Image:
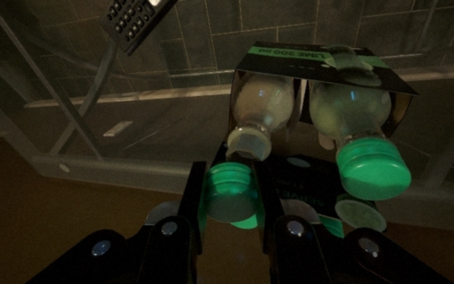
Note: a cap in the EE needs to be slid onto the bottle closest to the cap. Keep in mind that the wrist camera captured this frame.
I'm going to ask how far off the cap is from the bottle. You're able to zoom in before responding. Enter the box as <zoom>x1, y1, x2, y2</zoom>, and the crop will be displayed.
<zoom>180, 120, 290, 230</zoom>
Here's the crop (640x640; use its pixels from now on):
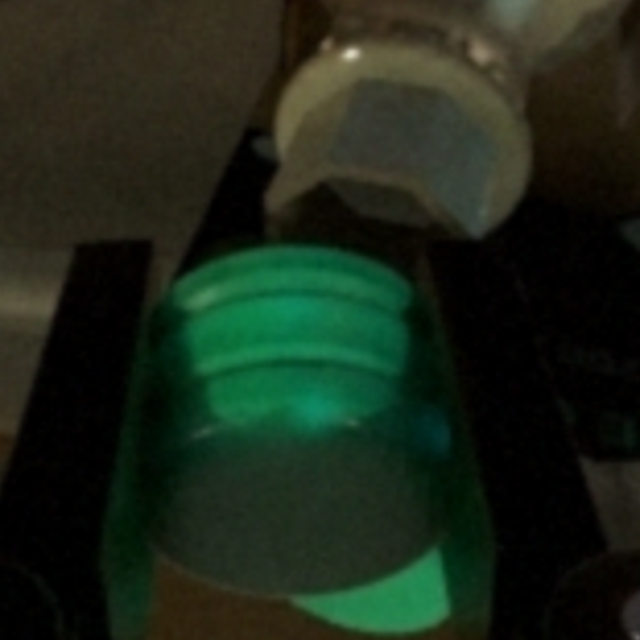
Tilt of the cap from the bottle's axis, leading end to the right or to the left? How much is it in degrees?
16 degrees left
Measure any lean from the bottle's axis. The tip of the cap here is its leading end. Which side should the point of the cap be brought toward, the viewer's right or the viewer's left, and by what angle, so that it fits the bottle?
The viewer's right, 16°
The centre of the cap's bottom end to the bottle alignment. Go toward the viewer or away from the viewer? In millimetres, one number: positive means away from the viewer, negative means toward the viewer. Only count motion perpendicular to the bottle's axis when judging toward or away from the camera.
-3.2
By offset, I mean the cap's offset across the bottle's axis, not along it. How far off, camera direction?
3.2 mm too far from the camera.
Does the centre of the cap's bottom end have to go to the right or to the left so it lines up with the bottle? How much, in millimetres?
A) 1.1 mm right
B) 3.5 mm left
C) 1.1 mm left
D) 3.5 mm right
D
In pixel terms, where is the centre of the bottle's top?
(365, 250)
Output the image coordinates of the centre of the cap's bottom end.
(291, 345)
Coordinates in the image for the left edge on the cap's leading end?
(143, 325)
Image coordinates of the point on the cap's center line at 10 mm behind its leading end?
(291, 443)
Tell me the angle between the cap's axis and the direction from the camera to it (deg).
50
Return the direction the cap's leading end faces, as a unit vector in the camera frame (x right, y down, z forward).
[0.01, -0.64, 0.77]
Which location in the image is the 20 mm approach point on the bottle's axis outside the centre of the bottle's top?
(310, 420)
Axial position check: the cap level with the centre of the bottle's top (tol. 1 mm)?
no
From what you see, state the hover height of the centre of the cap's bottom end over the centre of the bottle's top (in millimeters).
10.9
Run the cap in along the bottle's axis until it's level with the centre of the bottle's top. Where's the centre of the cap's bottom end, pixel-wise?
(322, 260)
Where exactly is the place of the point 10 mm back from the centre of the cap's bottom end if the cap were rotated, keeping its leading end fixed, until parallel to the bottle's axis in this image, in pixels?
(257, 437)
